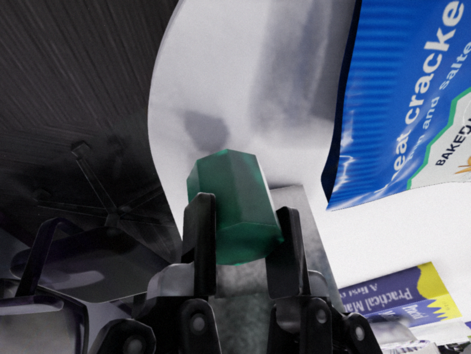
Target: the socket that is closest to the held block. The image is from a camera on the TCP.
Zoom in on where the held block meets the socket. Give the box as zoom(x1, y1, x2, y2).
zoom(190, 90, 410, 310)
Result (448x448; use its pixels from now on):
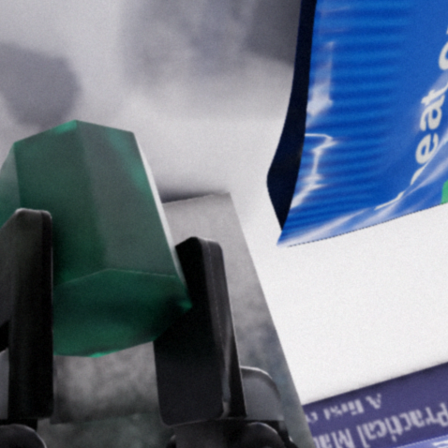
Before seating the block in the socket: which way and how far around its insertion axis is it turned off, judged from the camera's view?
counterclockwise 3°
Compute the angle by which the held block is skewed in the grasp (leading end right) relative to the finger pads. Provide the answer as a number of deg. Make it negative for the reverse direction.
46
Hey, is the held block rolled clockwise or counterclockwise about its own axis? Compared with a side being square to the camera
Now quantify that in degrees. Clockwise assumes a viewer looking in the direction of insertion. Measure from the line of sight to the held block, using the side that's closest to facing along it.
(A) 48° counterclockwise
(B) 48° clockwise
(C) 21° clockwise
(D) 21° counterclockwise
C
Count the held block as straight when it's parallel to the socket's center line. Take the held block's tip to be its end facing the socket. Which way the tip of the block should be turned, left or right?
It should be turned to the left.
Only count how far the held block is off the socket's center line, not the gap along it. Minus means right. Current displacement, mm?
-4.6 mm
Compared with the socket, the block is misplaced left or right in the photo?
Right
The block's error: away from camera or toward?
Away from the camera.
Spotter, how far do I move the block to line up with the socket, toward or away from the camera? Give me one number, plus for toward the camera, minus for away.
+2.3 mm
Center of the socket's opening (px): (110, 341)
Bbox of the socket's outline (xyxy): [39, 266, 193, 428]
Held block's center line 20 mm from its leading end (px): (84, 238)
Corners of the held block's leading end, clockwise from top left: (66, 223), (128, 201), (164, 338), (90, 361)
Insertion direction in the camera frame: [0.13, 0.60, 0.79]
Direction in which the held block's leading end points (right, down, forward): [0.33, 0.55, 0.77]
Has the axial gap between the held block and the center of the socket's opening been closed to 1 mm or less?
No
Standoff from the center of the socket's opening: 35.1 mm
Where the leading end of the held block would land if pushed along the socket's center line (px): (123, 330)
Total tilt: 12°
